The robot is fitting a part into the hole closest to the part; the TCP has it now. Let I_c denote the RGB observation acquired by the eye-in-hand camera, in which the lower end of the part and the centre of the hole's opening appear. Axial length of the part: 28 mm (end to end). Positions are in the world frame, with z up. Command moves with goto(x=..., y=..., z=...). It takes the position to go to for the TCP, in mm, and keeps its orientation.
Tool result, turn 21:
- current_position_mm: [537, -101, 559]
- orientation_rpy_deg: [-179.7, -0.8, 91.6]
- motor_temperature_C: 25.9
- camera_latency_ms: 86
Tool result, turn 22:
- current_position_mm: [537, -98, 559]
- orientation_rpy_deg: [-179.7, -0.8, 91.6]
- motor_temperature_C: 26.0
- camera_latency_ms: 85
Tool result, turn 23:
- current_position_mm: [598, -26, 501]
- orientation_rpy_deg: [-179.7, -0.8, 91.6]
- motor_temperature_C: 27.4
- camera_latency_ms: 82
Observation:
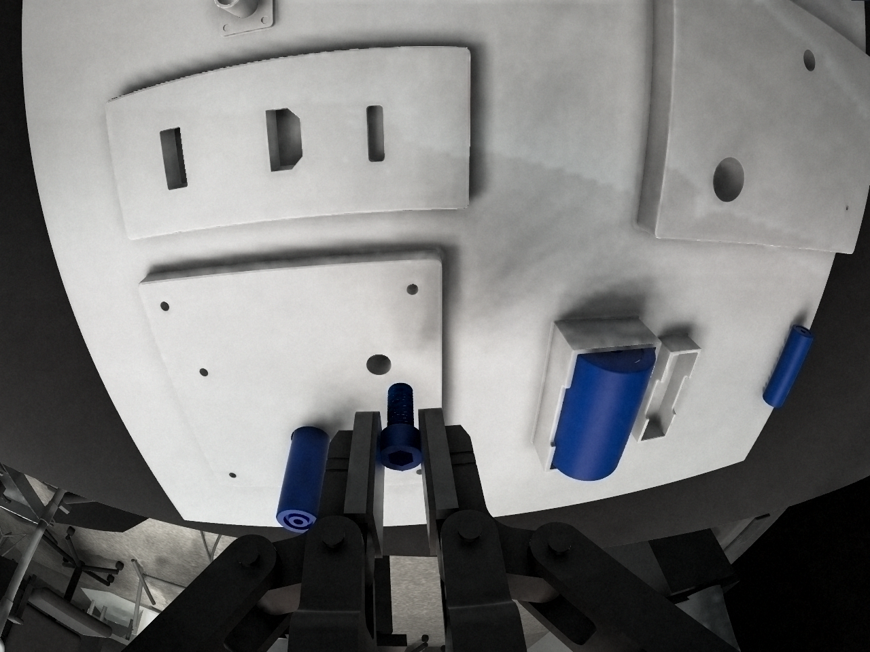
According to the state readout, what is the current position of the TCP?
[598, -26, 501]
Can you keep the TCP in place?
goto(x=598, y=-26, z=501)
